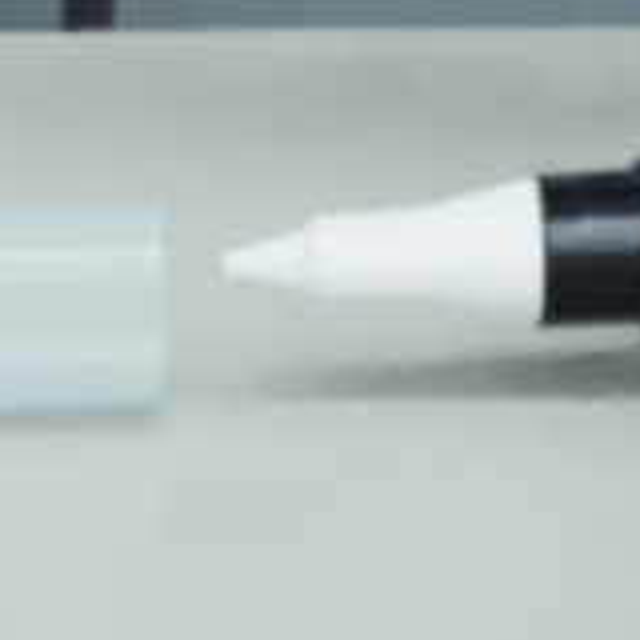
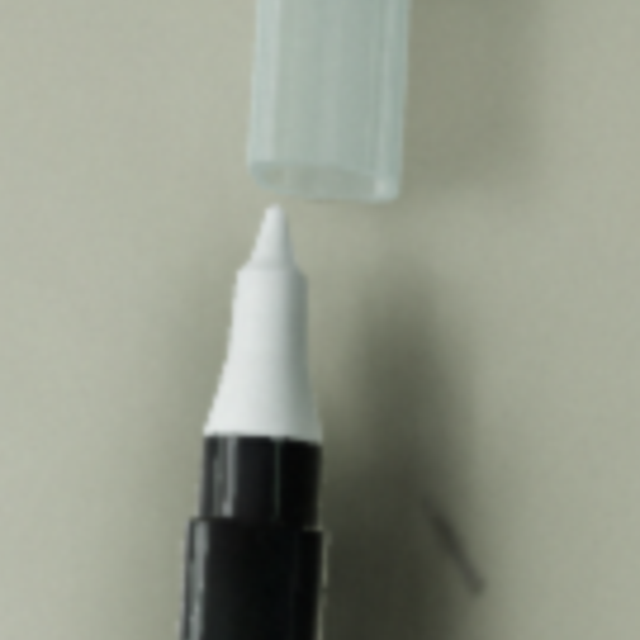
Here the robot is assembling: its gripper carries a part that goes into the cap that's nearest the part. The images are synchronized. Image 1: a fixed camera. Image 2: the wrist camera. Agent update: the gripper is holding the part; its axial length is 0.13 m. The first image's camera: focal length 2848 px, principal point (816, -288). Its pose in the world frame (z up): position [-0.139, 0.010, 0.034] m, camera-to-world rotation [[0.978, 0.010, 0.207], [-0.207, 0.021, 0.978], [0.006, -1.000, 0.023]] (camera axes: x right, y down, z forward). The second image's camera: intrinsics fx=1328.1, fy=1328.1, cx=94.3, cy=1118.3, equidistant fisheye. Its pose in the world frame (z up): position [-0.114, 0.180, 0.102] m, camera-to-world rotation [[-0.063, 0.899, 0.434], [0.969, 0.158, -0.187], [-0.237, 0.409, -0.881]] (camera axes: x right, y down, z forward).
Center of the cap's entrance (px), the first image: (165, 304)
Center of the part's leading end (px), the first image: (215, 266)
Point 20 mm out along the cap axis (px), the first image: (527, 295)
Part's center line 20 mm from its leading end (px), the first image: (581, 249)
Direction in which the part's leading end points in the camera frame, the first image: [-0.97, 0.00, -0.23]
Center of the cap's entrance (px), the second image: (324, 181)
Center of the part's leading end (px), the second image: (276, 205)
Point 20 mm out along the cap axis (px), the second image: (305, 445)
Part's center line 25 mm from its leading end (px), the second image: (256, 546)
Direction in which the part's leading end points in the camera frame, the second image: [0.05, -0.91, -0.42]
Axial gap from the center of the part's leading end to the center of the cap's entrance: 2.7 mm
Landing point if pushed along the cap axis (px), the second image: (278, 169)
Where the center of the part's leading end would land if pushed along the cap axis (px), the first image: (165, 267)
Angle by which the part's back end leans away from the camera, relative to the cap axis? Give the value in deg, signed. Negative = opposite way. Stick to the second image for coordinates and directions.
-1
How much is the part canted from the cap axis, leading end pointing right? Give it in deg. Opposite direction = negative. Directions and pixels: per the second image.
-1
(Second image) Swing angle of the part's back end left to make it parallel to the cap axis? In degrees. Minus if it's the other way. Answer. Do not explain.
+1
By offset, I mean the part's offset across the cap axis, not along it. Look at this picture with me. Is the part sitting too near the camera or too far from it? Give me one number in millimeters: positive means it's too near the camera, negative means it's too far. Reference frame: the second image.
+2.2 mm
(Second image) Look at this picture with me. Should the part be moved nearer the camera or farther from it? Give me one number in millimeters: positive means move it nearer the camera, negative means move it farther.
-2.2 mm
